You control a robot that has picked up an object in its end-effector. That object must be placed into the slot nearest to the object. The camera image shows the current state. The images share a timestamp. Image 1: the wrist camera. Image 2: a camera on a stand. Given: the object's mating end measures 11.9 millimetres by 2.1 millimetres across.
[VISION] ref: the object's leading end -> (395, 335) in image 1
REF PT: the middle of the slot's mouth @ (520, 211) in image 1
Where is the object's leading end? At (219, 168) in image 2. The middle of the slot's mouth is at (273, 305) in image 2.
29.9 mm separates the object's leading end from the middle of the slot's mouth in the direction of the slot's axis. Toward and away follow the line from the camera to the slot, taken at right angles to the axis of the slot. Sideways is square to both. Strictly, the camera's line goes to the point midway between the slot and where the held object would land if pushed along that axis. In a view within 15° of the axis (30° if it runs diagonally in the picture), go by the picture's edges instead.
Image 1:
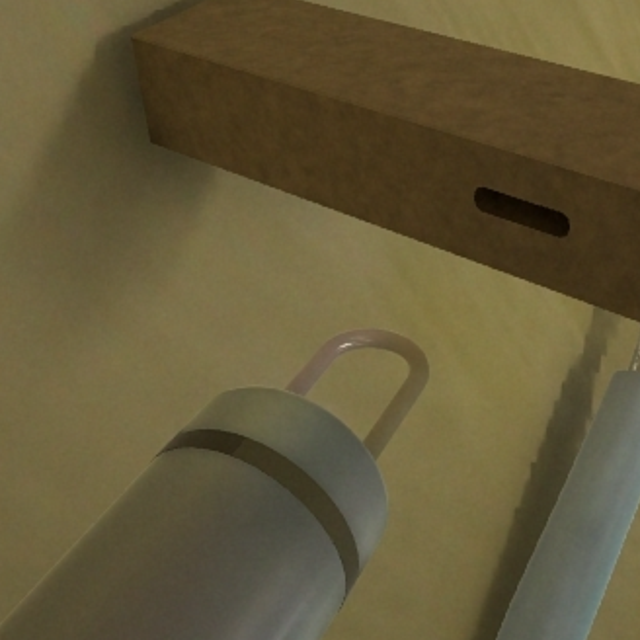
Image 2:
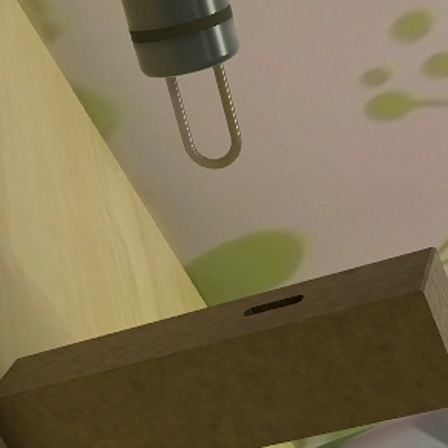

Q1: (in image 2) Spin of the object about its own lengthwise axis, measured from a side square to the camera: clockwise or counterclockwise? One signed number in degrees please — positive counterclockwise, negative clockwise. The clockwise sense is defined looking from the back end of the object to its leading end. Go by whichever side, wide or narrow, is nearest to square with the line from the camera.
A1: -21
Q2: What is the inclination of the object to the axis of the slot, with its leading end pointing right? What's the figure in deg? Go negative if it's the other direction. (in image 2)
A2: -9
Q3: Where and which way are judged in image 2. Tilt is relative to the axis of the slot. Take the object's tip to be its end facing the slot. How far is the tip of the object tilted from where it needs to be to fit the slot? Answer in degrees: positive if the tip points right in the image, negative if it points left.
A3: -9°
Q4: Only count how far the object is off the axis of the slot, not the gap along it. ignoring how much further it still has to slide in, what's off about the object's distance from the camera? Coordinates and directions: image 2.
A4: it's too far
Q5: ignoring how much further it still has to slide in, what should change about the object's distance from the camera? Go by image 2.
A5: make it closer
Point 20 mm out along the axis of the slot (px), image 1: (438, 295)
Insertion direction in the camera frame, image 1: [0.56, -0.51, 0.66]
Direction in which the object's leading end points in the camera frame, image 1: [0.43, -0.50, 0.75]
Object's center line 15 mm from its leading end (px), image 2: (199, 93)
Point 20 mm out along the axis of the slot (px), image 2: (234, 218)
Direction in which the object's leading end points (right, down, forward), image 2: [0.23, 0.89, 0.39]
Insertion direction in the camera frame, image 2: [0.38, 0.84, 0.39]
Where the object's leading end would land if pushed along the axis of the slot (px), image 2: (278, 301)
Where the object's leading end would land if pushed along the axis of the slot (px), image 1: (526, 202)
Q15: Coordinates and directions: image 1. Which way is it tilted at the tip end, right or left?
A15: left
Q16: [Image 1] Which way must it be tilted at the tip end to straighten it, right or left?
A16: right
